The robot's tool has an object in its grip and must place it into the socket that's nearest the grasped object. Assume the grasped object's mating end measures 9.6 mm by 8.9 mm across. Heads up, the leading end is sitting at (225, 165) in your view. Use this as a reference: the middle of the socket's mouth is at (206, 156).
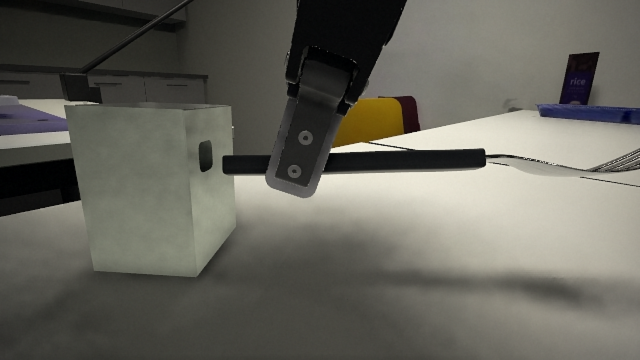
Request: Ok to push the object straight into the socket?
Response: Not yet. Tilt the object's rear end 4.0° toward the bottom of the picture, pivoting on its leading end. Twist it 21.0° anticlockwise, as seen from its rear end. Shift the object 4 mm toward the top of the picture and 6 mm toward the viewer. Then push it straight in.
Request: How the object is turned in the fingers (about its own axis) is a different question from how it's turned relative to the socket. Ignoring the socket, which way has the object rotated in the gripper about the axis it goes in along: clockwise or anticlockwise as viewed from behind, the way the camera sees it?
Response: clockwise
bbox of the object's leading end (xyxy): [221, 154, 228, 176]
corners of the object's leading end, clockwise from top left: (221, 154), (228, 158), (228, 176), (221, 174)
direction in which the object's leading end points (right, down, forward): [-1.00, 0.02, 0.05]
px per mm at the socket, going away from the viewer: 1.0
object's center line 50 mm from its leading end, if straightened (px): (336, 171)
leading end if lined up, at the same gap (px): (220, 156)
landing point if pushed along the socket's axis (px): (211, 165)
